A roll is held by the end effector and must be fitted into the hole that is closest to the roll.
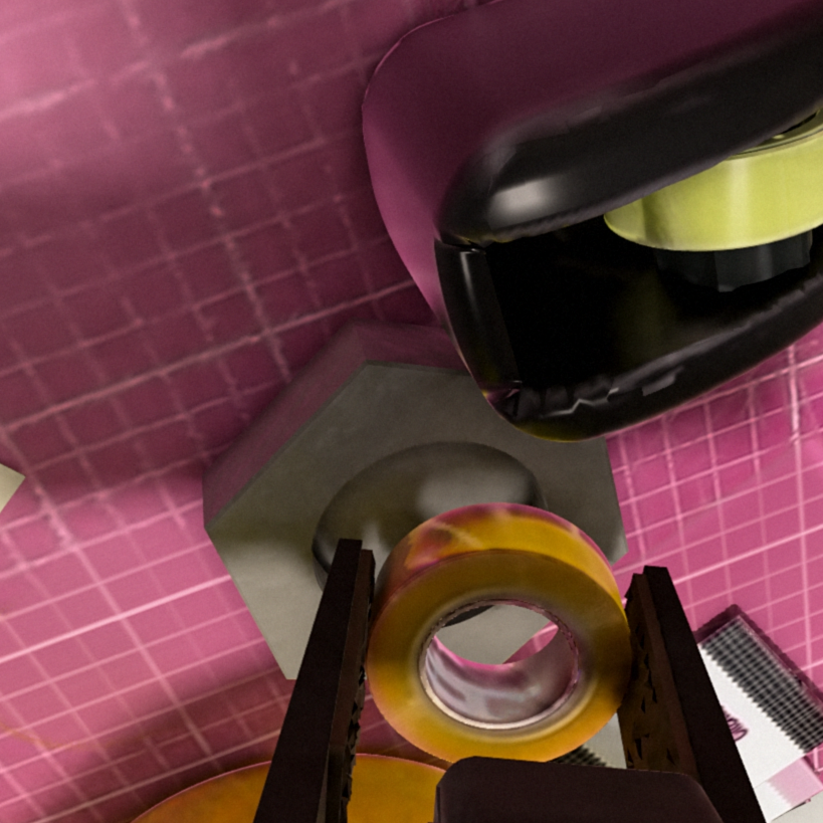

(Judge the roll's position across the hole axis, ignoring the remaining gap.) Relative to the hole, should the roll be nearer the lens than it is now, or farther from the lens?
Nearer
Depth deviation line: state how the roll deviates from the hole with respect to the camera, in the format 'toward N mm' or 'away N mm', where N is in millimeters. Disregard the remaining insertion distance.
away 4.3 mm
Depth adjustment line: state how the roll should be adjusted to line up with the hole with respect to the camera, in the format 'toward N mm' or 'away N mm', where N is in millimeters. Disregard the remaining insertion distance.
toward 4.3 mm
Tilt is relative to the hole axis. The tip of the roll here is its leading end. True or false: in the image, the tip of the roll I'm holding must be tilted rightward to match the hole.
False
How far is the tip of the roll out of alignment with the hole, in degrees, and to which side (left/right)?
11 degrees, right
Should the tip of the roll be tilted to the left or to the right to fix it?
The tip should be tilted to the left.
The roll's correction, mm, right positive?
-6.6 mm
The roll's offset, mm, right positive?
6.6 mm
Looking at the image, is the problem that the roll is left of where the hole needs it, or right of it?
It's right of it.
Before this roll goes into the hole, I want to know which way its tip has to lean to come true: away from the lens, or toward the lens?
Toward the lens
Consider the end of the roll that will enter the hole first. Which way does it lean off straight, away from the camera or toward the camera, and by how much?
Away from the camera, 12°
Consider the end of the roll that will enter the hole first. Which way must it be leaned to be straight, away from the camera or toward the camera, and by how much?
Toward the camera, 12°
